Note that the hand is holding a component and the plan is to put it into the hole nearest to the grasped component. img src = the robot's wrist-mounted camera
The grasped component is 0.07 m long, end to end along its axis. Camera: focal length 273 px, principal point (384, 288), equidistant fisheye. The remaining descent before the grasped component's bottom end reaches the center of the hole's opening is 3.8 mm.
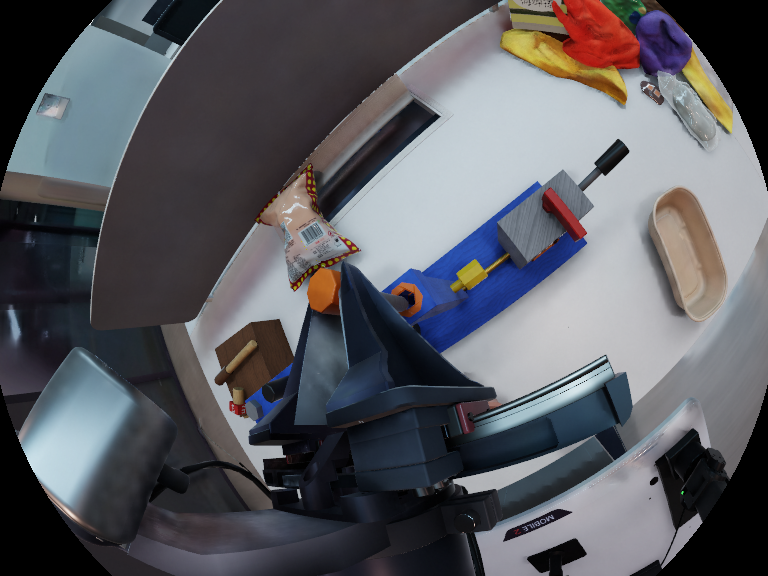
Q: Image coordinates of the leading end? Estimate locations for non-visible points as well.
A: (404, 304)
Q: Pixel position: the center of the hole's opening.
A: (406, 299)
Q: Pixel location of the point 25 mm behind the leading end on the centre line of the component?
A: (380, 300)
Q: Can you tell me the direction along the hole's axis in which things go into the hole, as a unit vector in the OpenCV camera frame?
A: [0.41, 0.00, 0.91]
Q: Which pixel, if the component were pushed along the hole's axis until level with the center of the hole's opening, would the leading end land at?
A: (406, 304)
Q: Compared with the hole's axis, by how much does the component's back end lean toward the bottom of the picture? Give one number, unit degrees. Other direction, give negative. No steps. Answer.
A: -10
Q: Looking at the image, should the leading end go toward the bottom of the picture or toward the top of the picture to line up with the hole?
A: Up
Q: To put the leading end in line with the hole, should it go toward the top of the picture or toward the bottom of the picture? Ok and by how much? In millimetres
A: Up, 3 mm
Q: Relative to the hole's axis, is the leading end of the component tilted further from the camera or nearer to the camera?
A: Nearer
